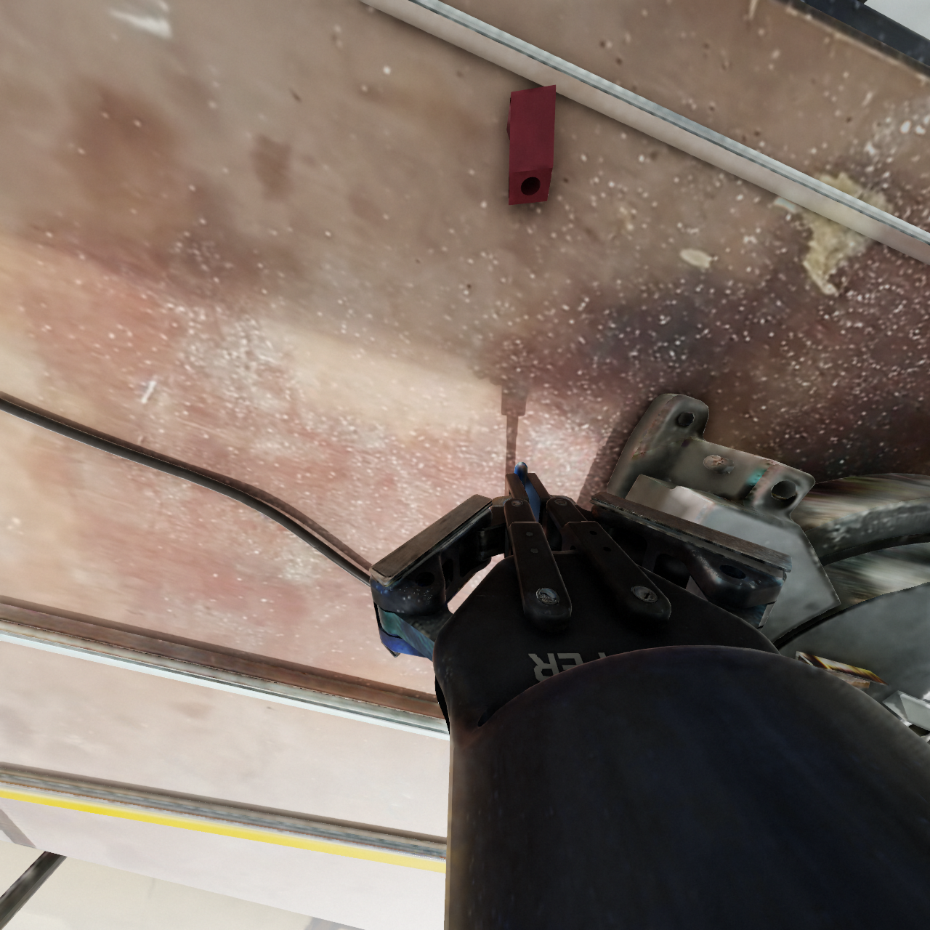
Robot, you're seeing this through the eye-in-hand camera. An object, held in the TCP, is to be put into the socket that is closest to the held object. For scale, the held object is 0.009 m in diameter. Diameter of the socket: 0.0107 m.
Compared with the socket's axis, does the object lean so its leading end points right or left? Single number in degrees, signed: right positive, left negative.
3.0

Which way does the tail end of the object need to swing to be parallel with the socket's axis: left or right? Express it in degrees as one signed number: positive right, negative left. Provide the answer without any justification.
3.0

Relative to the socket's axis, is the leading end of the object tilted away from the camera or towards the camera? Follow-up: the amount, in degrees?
towards, 25.4°

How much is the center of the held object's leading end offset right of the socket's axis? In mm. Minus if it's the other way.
0

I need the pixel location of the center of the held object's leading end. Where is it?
(521, 463)

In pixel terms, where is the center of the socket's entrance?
(530, 186)

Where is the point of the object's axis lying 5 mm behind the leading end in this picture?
(521, 470)

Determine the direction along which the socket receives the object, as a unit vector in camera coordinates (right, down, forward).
[0.02, -1.00, -0.06]

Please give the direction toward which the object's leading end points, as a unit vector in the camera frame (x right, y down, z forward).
[-0.02, -0.88, -0.48]

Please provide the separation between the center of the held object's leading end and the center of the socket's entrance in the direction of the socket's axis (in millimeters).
156 mm

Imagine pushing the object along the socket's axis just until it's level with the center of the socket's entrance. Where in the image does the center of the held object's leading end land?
(530, 186)

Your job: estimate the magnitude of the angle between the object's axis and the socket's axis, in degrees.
25.5°
